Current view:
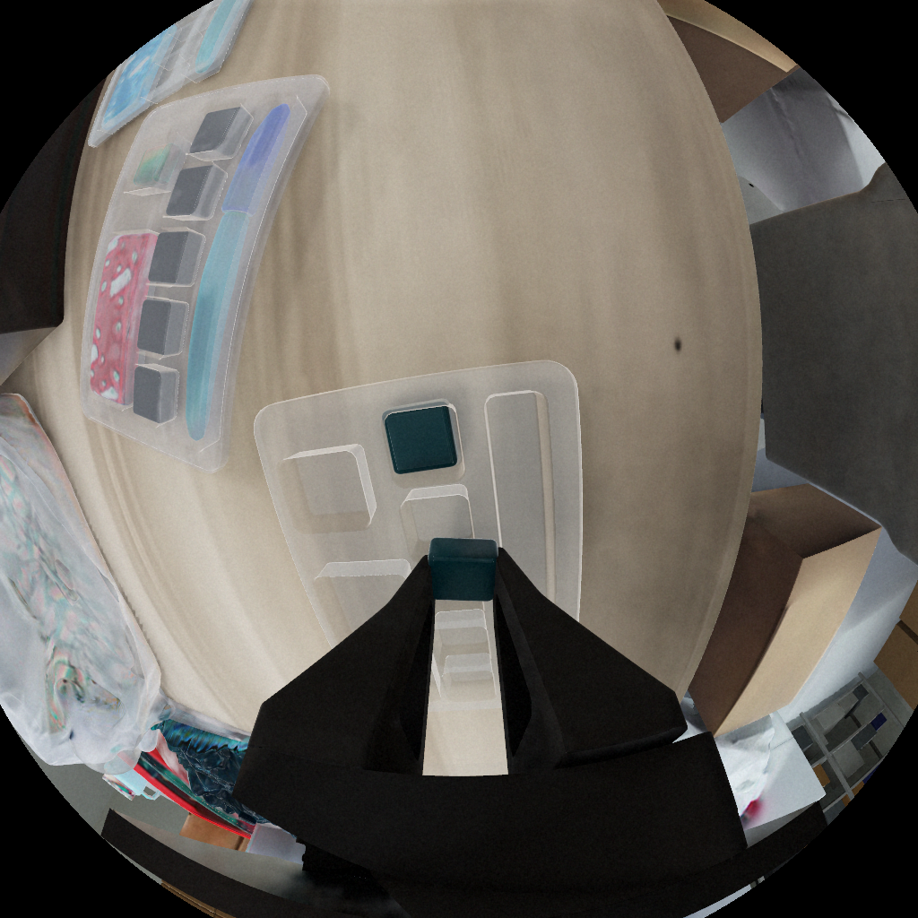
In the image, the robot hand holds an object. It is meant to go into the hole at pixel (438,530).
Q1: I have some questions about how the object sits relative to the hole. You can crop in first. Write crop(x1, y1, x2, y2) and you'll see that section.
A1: crop(400, 430, 590, 620)
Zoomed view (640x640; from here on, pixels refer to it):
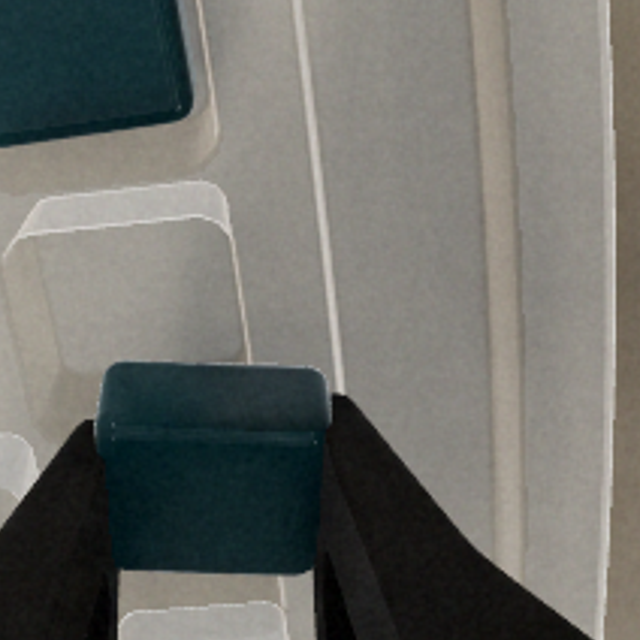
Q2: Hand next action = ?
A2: Swing the object's tail end 10 deg to the near side, pivoting on its leading end. Roll it 9 deg counterclockwise, as seen from its tail end. Shift the object 8.9 mm left and 7.7 mm to the near side. Then guide it straight in.
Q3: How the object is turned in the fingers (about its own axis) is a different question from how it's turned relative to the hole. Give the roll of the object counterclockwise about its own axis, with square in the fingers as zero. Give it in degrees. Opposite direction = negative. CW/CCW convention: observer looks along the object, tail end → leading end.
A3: -1
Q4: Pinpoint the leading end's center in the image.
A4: x=213, y=435
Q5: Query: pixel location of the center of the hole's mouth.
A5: x=129, y=338
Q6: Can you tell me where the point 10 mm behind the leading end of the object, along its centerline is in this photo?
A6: x=210, y=511
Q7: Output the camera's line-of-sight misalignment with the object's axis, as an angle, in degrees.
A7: 44
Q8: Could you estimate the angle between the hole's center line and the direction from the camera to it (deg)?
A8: 29
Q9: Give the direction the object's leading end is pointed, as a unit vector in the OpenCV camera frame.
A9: [0.04, -0.46, 0.89]
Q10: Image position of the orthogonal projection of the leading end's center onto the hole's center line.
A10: x=126, y=356
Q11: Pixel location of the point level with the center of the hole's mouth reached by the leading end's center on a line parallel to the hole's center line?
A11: x=214, y=415
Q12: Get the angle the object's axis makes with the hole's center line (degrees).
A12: 10
